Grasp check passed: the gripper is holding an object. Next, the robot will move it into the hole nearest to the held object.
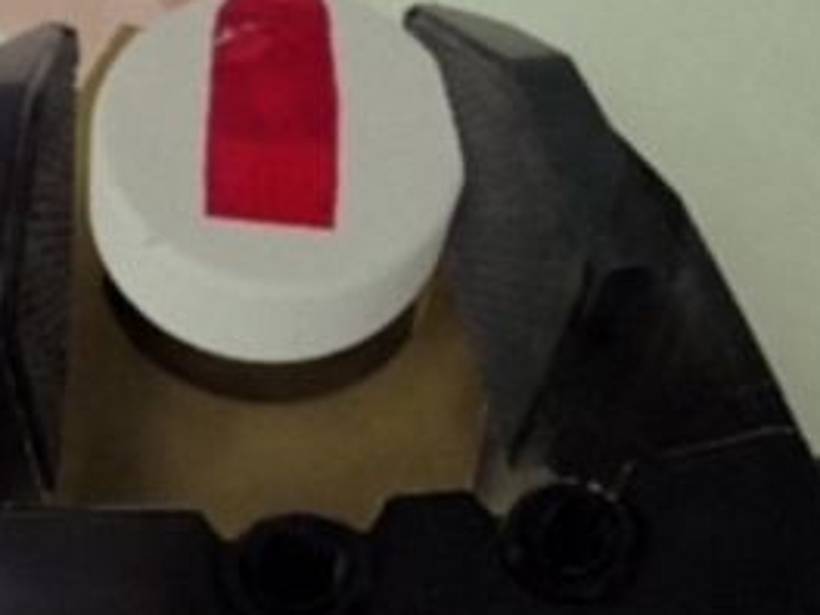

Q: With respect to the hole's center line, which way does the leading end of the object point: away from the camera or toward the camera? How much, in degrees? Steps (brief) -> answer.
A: If it were straight, the object would be seen about 38° from end-on
It's seen about 30° from end-on
Its rear end leans 38 - 30 = 8° toward the camera, so its leading end points away from the camera
Final answer: away, 8°
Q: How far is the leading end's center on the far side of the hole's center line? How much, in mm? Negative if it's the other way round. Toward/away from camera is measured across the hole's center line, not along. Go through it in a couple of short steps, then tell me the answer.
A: Leading end at (271, 192), hole at (268, 250)
Gap along the axis ≈ 12.4 mm
Pushed straight in, it lands at (261, 253)
Its miss has a component of 4.4 px toward the camera
Scale that way ≈ 6.71 px/mm
Offset = 4.4 / 6.71 = 0.7 mm
Final answer: -0.7
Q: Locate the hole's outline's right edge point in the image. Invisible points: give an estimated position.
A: (434, 273)
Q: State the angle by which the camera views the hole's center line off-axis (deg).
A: 35°
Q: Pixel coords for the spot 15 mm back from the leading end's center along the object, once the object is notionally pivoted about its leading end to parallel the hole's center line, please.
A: (284, 100)
